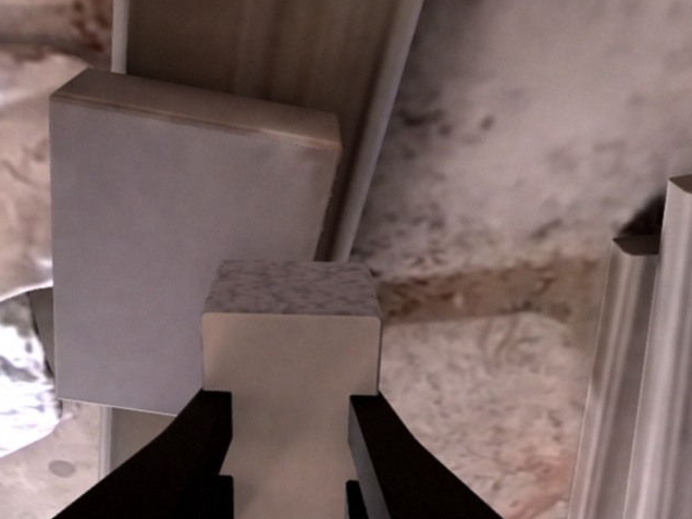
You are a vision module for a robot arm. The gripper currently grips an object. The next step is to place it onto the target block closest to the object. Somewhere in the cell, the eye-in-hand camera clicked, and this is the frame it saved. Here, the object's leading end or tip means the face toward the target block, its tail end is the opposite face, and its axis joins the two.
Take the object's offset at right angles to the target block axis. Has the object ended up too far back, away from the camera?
No
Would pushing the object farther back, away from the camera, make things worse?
No
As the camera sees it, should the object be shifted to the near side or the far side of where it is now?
the far side
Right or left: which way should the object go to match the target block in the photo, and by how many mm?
Left, 30.8 mm
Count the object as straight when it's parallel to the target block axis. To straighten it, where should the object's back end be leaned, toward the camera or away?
It should be leaned away from the camera.
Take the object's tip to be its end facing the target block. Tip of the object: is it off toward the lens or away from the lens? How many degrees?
Away from the lens, 10°
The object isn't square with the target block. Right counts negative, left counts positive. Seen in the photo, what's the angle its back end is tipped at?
2°
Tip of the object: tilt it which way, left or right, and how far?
2° to the left
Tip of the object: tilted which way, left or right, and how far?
2° to the right
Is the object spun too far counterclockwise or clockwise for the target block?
Counterclockwise
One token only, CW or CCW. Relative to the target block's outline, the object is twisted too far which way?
CCW
